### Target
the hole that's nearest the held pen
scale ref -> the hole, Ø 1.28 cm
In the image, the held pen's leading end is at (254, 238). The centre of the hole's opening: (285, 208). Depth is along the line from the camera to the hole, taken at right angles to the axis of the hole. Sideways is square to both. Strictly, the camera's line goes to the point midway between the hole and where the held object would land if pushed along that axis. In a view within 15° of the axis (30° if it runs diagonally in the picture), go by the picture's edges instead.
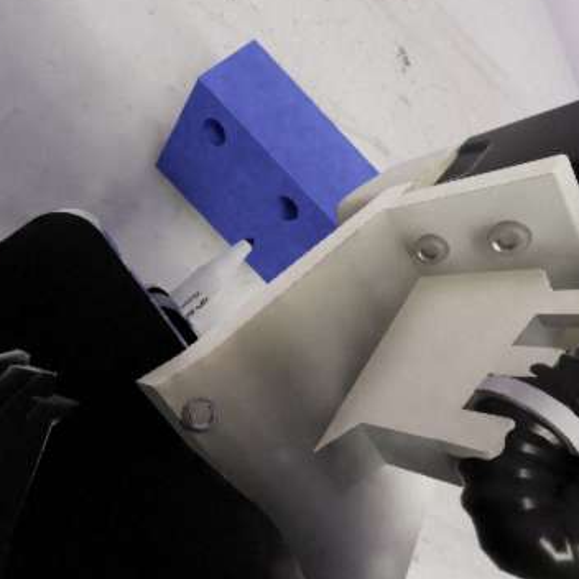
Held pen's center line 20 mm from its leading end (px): (221, 267)
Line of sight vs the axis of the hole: 48 degrees
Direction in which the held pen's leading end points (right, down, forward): [0.71, -0.63, 0.32]
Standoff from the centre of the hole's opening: 21 mm
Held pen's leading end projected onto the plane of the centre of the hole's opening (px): (282, 210)
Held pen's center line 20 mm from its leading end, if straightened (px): (225, 267)
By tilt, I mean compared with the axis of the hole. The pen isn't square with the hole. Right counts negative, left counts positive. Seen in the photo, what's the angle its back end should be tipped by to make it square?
-3°
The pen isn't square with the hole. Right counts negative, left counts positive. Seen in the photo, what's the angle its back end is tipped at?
3°
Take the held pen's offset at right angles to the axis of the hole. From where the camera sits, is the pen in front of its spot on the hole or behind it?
behind
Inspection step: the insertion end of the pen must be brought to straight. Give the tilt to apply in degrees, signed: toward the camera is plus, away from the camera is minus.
-7°
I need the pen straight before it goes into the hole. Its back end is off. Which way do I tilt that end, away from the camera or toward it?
Toward the camera.
